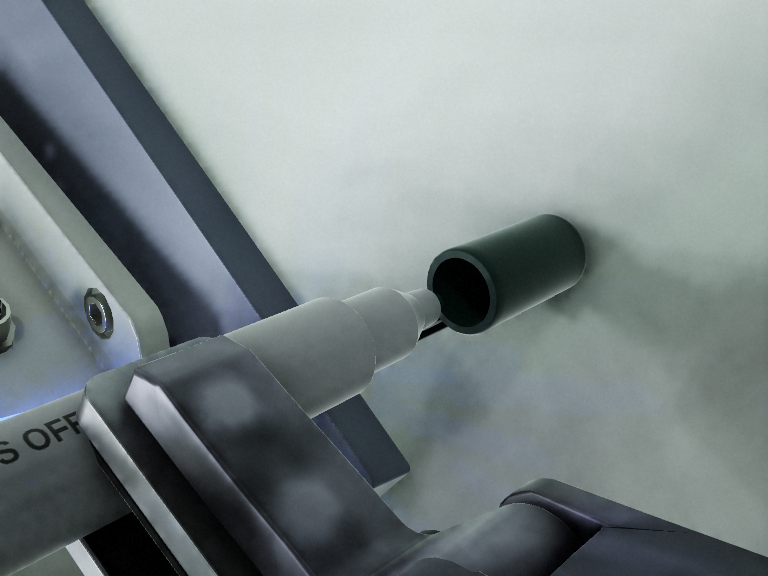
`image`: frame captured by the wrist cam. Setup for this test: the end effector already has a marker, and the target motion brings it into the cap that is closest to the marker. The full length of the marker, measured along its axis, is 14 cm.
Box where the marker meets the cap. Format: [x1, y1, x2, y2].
[320, 190, 530, 400]
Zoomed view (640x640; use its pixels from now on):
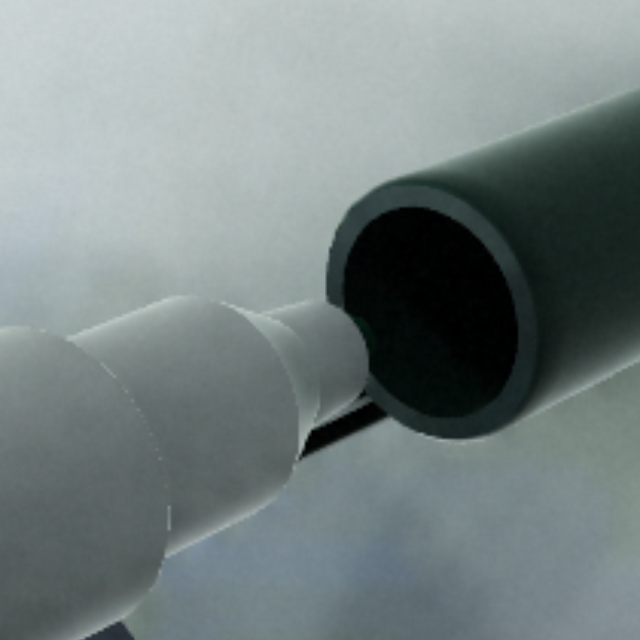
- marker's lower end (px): (362, 336)
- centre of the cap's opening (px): (428, 312)
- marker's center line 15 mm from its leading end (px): (216, 402)
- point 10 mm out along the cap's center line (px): (327, 358)
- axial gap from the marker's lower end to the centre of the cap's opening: 2.2 mm
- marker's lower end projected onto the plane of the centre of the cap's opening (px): (383, 327)
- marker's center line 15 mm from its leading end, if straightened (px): (203, 407)

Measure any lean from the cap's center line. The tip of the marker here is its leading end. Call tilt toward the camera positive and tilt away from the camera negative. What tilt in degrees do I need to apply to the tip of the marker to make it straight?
+5°

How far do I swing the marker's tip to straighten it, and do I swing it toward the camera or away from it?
5°, toward the camera

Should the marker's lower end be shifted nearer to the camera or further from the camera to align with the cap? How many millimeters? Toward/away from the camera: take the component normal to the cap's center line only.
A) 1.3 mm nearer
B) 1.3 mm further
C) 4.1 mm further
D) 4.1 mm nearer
D
